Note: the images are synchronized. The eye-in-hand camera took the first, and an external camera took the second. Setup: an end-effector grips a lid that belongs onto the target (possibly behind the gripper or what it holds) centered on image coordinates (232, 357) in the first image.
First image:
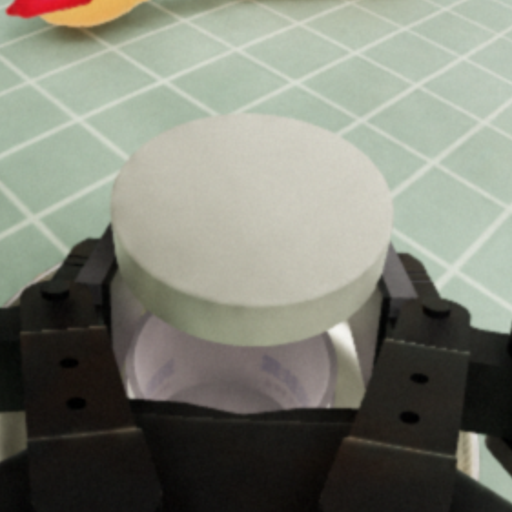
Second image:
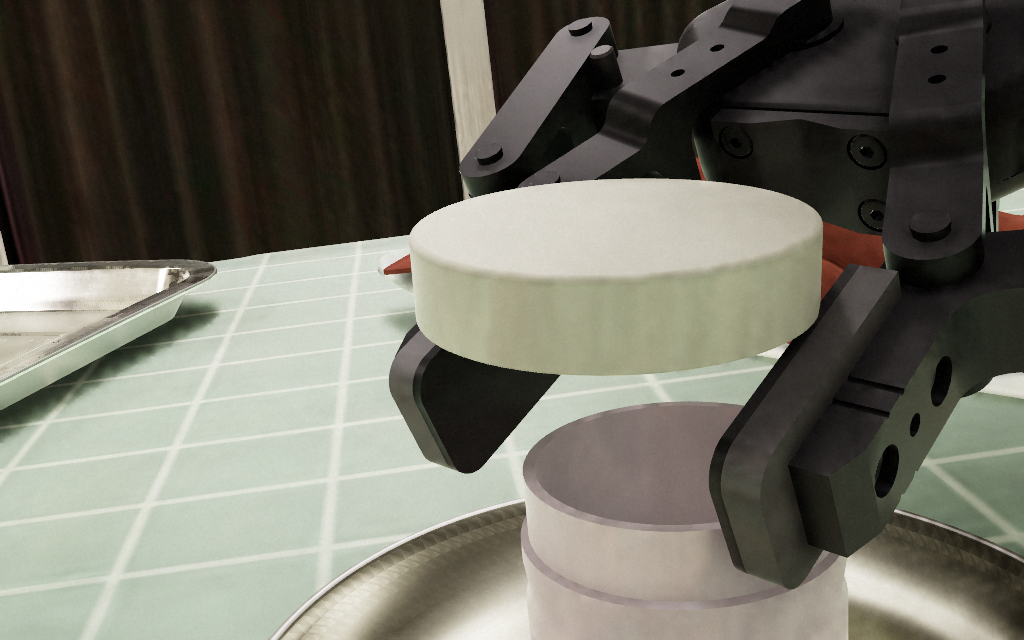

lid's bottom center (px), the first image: (250, 237)
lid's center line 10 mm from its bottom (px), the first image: (252, 199)
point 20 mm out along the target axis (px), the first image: (240, 297)
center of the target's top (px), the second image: (676, 456)
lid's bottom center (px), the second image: (614, 303)
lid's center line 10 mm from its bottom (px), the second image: (612, 229)
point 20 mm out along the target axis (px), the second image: (668, 325)
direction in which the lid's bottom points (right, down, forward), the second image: [0.06, 0.95, 0.32]
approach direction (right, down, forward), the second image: [0.10, 0.95, 0.28]
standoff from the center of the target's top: 26.0 mm
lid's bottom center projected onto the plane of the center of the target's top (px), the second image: (628, 481)
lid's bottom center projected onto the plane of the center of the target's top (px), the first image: (239, 320)

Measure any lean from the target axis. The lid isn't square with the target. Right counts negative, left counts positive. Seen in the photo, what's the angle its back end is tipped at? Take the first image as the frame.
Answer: 3°

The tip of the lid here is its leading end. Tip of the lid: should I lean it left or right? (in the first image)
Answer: Left.

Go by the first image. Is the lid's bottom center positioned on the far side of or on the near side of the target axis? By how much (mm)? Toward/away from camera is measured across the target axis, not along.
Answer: 10.4 mm to the far side

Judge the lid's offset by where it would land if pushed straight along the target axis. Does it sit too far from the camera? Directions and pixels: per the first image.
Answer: Yes.

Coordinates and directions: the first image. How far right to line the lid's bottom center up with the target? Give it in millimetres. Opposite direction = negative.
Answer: -0.5

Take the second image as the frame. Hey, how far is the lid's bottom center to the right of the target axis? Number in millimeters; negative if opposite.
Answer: -7.1

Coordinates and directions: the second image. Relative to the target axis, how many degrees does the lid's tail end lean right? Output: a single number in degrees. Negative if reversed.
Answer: 3

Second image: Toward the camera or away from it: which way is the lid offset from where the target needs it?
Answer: Toward
